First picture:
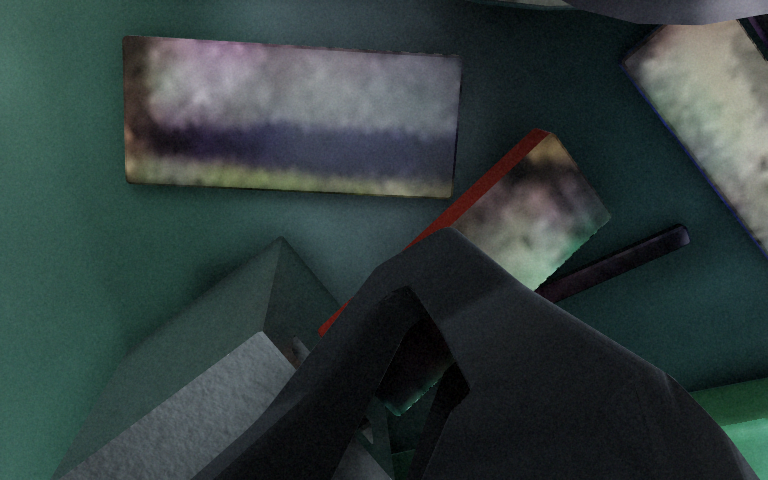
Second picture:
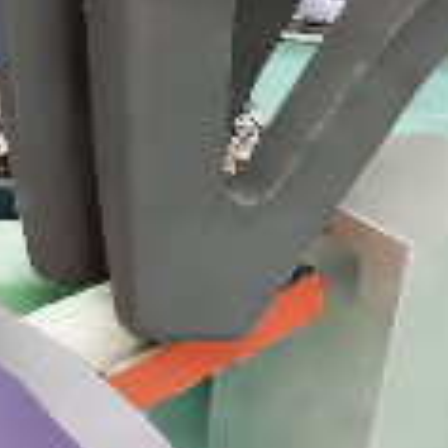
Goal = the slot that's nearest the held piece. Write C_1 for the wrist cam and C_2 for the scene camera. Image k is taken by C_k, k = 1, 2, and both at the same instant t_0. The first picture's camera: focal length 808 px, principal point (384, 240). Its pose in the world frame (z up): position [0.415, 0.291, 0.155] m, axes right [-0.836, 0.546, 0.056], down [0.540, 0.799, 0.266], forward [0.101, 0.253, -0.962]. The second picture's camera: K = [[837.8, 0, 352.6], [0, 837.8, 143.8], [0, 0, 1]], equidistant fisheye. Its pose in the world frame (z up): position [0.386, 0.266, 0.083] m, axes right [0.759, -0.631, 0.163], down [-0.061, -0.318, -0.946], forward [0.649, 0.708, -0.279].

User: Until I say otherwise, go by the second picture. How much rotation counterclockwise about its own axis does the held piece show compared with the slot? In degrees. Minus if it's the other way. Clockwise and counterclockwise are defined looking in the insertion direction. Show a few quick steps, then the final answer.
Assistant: Across its leading end, its midline runs from (266, 249) to (272, 293)
Matched to the slot, that would run from (269, 250) to (270, 292)
So it's rolled about 10° counterclockwise
So: 10
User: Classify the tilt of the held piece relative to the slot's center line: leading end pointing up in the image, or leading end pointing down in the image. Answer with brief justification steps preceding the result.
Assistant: Leading end at (269, 271)
20 mm back along its center line: (132, 336)
If it were straight, that would be at (125, 303)
The difference has a component of 34.0 px down in the image
At about 9.27 px/mm, that's 34.0 / 9.27 = 3.7 mm
Its tail end leans asin(3.7 / 20) = 11° that way, so its leading end points up in the image
So: Up
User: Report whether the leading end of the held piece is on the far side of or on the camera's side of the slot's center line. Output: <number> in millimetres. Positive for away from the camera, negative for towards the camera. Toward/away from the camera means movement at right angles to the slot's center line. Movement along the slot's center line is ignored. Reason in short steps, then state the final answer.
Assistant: The second picture: leading end at (269, 271), slot at (302, 250)
The first picture: leading end at (357, 375), slot at (333, 389)
Let g be the gap along the axis, d the offset away from the second picture's camera, and s the offset downward in the second picture
s ≈ 1.6 mm
In the second picture it looks 4.5 mm out along the axis: 0.77 g + 0.63 d - 0.01 s = 4.5
In the first picture it looks 0.4 mm across the axis (down is positive): 0.6 d - 0.8 s = 0.4
Solving: g = 3.6 mm, d = 2.8 mm
So: 2.8
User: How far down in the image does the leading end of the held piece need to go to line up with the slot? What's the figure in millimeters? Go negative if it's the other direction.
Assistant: -1.6
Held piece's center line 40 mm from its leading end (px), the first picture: (543, 201)
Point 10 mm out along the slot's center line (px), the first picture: (385, 351)
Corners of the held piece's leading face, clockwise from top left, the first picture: (314, 330), (387, 402), (399, 420), (323, 346)
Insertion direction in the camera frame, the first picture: [-0.80, 0.59, 0.12]
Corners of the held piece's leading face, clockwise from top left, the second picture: (219, 232), (321, 267), (326, 314), (225, 275)
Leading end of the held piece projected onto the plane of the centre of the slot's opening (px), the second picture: (291, 266)
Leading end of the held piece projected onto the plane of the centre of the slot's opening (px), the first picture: (339, 388)
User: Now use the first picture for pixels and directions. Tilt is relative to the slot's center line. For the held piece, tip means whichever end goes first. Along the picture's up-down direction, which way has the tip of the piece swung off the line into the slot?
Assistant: Downward
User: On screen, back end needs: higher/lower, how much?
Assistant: Lower, 7°
